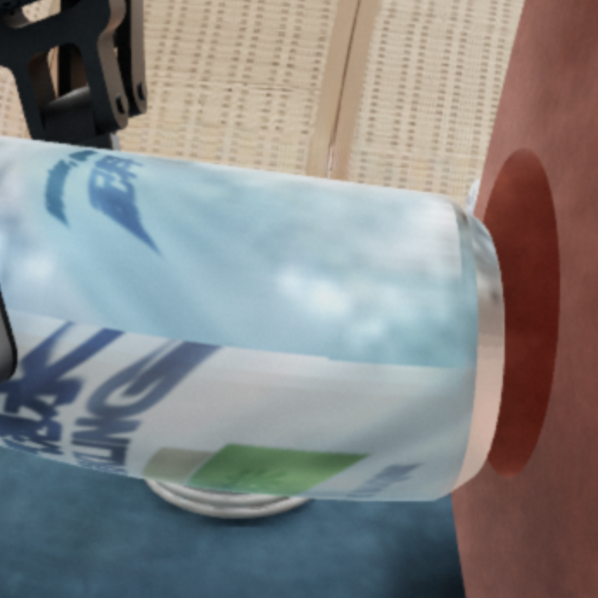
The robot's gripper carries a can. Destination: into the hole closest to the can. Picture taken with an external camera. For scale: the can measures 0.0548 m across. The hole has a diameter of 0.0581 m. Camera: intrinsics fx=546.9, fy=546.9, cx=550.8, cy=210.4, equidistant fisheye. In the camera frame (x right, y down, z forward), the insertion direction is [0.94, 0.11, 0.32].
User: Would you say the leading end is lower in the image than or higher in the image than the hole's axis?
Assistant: Lower

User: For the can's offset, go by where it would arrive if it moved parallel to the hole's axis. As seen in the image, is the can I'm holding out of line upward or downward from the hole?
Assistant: downward

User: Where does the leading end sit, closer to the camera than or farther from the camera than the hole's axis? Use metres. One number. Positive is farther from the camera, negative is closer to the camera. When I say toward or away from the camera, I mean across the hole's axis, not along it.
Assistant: 0.0051

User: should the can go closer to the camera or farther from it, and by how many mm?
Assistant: closer to the camera, 5.1 mm

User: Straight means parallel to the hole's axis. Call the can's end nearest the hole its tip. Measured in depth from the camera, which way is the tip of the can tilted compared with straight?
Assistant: Away from the camera
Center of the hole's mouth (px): (502, 311)
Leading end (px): (463, 349)
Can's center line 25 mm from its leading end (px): (325, 339)
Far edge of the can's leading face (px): (436, 343)
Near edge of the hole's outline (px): (559, 306)
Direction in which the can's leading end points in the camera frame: [0.92, 0.12, 0.38]
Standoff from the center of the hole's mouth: 0.0057 m
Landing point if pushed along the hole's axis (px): (493, 350)
